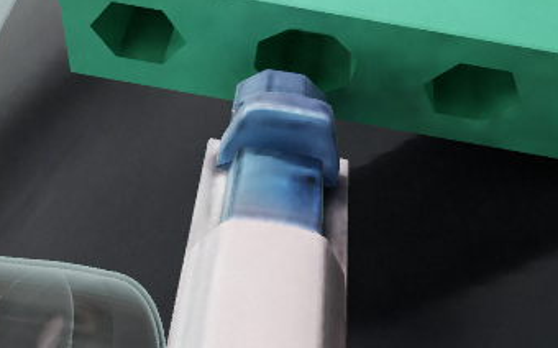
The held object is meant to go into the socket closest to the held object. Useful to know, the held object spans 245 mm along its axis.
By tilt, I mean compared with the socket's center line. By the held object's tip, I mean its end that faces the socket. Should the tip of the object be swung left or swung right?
It should be swung right.

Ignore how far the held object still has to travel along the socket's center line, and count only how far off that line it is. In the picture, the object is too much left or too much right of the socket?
Too much left

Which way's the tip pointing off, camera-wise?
Away from the camera.

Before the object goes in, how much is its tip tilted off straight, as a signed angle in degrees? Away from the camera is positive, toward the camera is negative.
+6.5°

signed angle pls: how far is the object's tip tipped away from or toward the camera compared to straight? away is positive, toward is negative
+6.5°

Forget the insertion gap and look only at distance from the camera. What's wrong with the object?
Too far from the camera.

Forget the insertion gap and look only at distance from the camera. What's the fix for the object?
Move it toward the camera.
